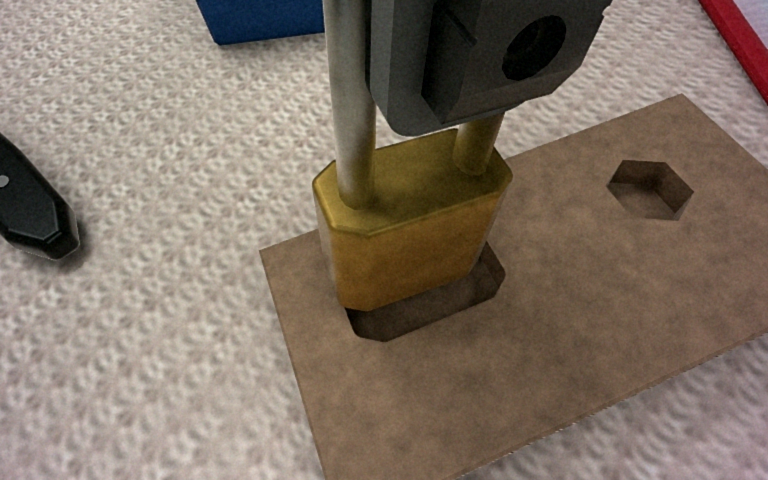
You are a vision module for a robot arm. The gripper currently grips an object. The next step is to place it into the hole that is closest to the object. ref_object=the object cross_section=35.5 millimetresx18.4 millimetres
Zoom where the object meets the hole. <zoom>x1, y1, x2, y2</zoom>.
<zoom>300, 110, 610, 420</zoom>
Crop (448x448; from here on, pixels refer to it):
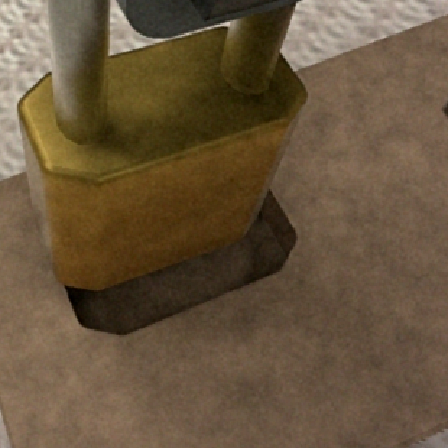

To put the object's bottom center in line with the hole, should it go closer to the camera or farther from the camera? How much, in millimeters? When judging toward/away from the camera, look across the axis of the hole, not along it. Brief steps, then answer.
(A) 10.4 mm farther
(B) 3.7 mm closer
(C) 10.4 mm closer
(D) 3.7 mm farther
Bottom at [147, 220], hole at [174, 246]
Gap along the axis ≈ 2.6 mm
Pushed straight in, it lands at [148, 227]
Its miss has a component of 19.8 px farther from the camera
Scale that way ≈ 5.4 px/mm
Offset = 19.8 / 5.4 = 3.7 mm
=> B

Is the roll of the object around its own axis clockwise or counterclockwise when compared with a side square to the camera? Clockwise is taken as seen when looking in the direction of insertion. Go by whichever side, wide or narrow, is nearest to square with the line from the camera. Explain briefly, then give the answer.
Across its bottom, its midline runs from [45, 254] to [242, 188]
Square to the camera, that would run from [42, 205] to [255, 235]
So it's rolled about 30° counterclockwise
=> counterclockwise

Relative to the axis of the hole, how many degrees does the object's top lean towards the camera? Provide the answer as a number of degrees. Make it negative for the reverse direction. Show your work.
If it were straight, the object would be seen about 27° from end-on
It's seen about 30° from end-on
Its top leans 30 - 27 = 3° farther from the camera, so its bottom points closer to the camera
=> -3

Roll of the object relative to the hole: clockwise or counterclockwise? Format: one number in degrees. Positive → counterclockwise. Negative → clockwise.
0

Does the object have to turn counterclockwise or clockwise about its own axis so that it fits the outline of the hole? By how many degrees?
0 degrees

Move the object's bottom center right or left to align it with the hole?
right

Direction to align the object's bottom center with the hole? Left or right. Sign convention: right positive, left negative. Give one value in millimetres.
+4.3

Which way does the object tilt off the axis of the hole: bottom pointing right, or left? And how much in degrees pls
6 degrees left

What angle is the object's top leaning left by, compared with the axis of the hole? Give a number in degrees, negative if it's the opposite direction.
-6

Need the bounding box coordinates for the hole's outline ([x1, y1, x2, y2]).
[56, 169, 296, 333]

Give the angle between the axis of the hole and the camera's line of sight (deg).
25

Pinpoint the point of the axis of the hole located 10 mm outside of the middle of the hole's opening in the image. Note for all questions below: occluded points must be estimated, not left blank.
[174, 218]

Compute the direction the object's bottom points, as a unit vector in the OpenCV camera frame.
[-0.03, 0.53, 0.85]
